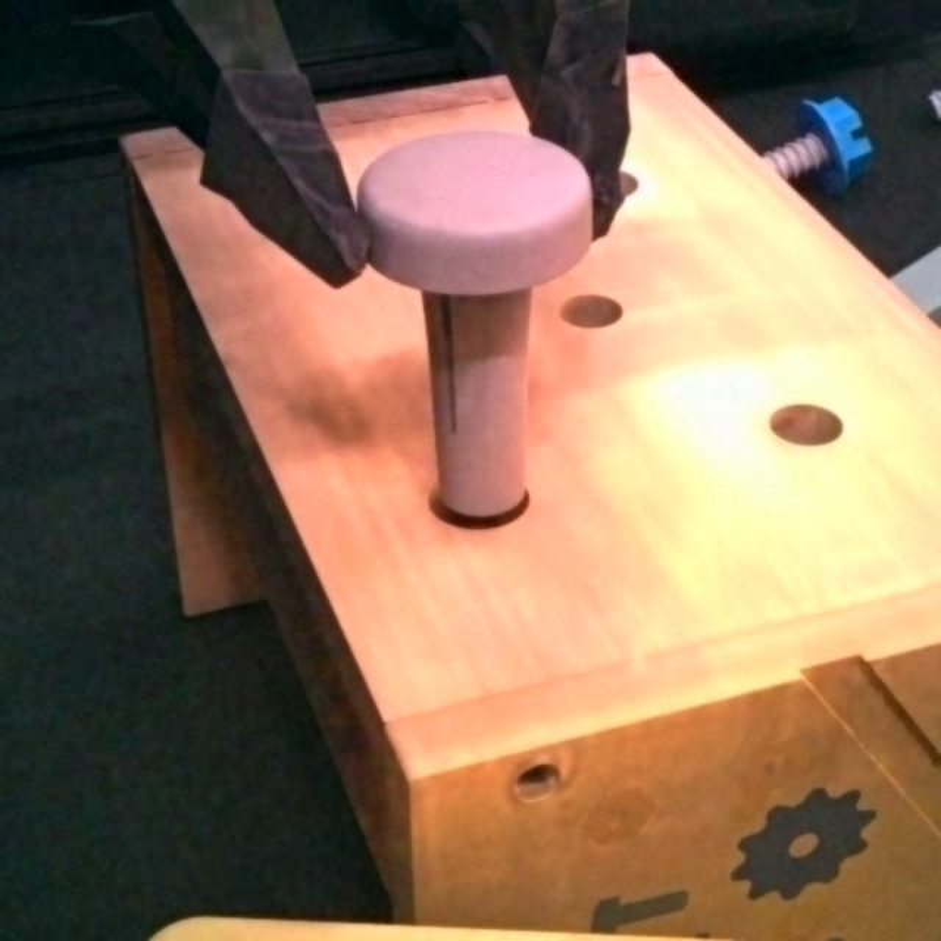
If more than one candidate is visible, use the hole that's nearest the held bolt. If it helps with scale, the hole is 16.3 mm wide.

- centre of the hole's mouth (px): (478, 498)
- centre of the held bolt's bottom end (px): (482, 492)
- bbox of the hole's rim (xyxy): [427, 468, 528, 529]
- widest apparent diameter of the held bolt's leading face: 86 px
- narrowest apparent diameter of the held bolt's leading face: 51 px
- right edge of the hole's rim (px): (529, 497)
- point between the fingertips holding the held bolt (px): (485, 245)
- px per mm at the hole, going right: 6.2
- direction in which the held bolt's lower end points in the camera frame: [0.03, 0.81, 0.58]
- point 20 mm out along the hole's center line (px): (477, 394)
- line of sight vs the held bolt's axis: 54 degrees
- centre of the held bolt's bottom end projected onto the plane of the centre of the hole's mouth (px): (482, 503)

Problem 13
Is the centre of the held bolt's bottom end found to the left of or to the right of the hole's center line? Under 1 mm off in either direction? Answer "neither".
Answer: neither

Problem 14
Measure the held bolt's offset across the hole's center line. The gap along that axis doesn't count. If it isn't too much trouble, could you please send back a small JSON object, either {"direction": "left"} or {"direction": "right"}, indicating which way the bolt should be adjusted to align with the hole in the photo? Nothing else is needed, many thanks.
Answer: {"direction": "left"}

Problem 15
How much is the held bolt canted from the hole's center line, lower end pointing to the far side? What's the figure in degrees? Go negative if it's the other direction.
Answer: 0

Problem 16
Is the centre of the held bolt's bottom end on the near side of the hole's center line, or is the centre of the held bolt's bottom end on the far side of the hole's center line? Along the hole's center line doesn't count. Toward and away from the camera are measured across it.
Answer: near side

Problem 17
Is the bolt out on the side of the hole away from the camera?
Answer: No

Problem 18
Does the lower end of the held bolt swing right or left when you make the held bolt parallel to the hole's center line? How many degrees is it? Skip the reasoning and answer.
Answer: 1 degree left
